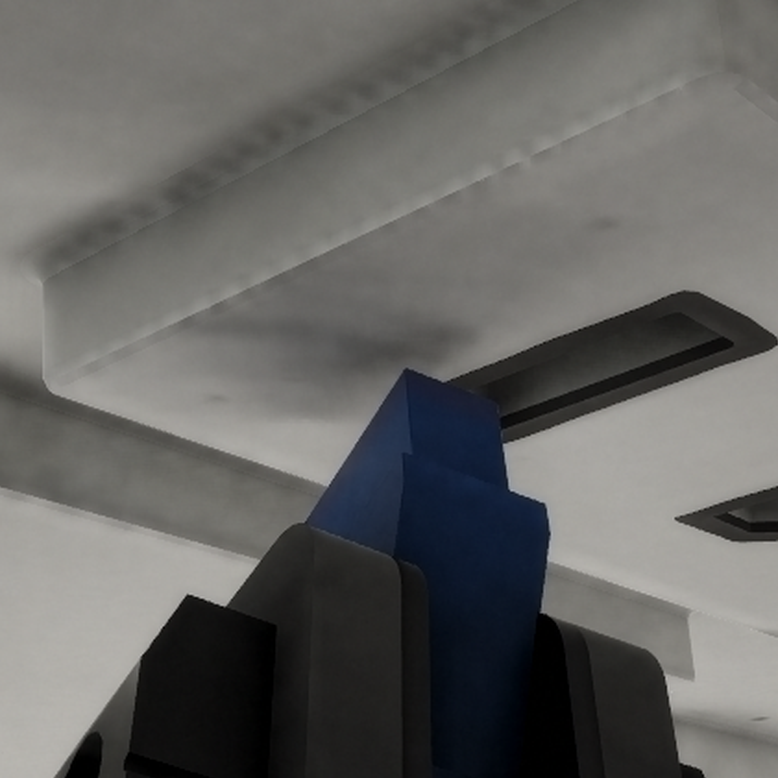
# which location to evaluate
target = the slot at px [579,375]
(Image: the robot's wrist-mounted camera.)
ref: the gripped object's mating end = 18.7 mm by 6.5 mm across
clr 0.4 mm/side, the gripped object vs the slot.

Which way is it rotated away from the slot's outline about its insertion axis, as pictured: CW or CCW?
CCW
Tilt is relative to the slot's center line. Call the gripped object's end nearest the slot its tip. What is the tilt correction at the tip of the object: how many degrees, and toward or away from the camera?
26.9° toward the camera
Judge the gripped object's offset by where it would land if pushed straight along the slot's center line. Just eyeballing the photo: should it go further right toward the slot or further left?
It should go further right.
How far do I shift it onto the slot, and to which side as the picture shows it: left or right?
13 mm to the right
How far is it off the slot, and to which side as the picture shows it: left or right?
13 mm to the left
